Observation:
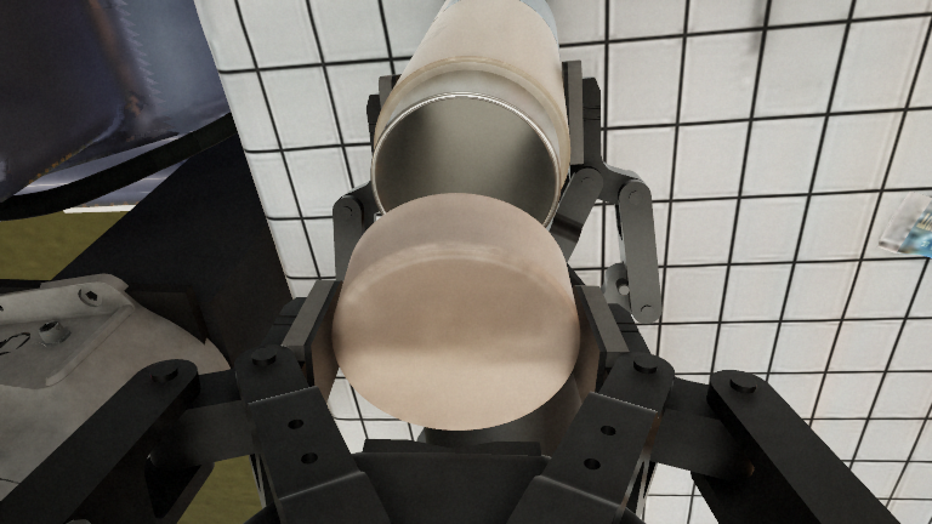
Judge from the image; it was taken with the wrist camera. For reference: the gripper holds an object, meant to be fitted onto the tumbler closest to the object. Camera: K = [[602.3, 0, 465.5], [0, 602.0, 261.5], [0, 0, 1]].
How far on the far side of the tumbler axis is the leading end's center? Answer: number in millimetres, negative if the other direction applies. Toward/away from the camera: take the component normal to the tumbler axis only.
23.4

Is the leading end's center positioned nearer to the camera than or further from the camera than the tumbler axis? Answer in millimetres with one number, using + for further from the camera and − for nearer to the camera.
23.4

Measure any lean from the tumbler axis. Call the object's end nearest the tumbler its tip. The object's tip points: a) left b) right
a

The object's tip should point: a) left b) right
b
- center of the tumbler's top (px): (464, 186)
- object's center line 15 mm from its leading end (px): (456, 323)
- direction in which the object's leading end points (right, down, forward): [0.01, -0.57, 0.82]

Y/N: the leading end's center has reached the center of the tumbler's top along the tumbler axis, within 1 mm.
no
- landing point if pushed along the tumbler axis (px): (464, 253)
